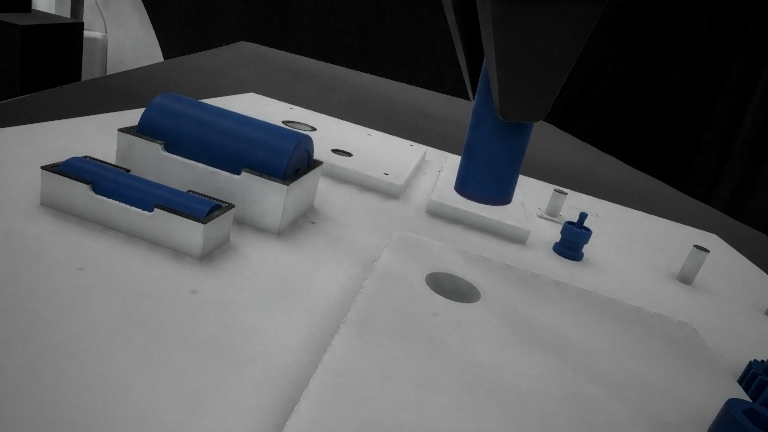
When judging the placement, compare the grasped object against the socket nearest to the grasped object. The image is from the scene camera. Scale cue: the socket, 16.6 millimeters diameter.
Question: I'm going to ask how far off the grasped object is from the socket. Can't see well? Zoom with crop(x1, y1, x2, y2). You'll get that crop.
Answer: crop(350, 100, 600, 350)
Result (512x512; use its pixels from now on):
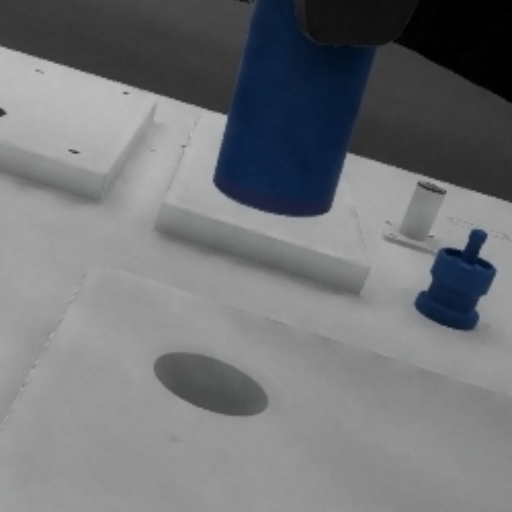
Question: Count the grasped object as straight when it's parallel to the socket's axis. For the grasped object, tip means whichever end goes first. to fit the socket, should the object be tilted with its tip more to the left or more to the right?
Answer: left
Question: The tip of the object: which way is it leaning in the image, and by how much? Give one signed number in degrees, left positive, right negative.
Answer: -4°
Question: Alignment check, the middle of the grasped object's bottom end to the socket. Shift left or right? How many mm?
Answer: 0.9 mm right
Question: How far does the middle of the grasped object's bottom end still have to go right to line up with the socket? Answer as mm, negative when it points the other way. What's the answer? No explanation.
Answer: 0.9
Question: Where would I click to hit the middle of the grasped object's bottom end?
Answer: [270, 196]
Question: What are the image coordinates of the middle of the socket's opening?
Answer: [211, 382]
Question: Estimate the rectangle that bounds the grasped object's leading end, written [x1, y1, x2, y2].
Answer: [212, 175, 330, 219]
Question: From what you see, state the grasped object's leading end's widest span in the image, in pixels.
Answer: 122
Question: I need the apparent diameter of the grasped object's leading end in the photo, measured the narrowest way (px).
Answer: 34
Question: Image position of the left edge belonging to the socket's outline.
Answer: [155, 361]
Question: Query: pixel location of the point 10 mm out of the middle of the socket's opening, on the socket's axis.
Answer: [233, 320]
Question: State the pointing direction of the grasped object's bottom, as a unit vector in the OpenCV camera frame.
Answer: [-0.18, 0.92, 0.36]
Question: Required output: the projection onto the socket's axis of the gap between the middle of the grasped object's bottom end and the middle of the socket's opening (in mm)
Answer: 28.2
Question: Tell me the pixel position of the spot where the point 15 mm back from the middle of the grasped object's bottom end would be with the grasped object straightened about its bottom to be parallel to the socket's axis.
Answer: [308, 89]
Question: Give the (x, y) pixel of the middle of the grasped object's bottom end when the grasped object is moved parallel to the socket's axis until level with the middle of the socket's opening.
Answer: [206, 376]
